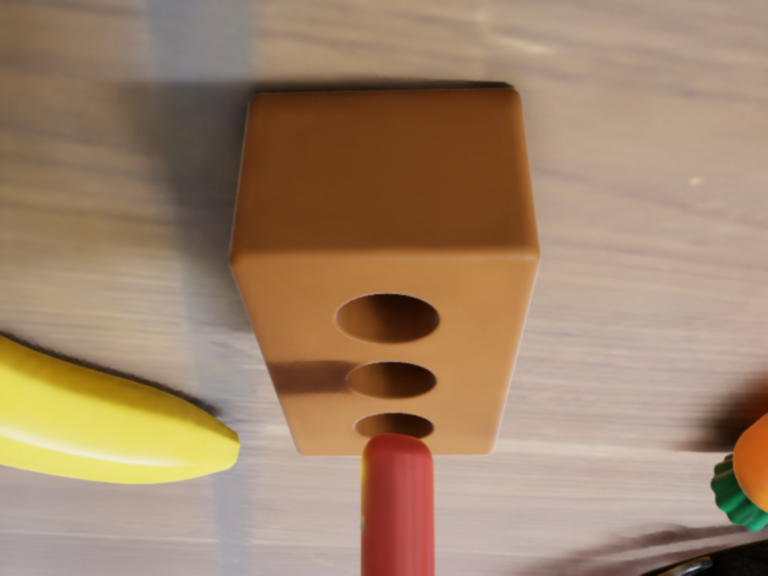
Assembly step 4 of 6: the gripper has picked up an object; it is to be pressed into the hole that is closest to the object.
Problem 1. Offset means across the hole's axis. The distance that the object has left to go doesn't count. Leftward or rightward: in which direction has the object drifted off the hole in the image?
Rightward
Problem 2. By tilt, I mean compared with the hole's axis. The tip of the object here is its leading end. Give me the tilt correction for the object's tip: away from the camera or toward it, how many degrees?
Away from the camera, 5.8°
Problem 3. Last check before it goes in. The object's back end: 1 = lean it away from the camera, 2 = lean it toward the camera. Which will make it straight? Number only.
2
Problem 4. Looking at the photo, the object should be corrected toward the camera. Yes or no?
No
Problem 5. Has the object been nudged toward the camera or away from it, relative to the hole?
Toward it
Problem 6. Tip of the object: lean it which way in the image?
Left
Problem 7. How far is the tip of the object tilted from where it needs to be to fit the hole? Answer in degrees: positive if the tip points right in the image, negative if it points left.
+4.5°
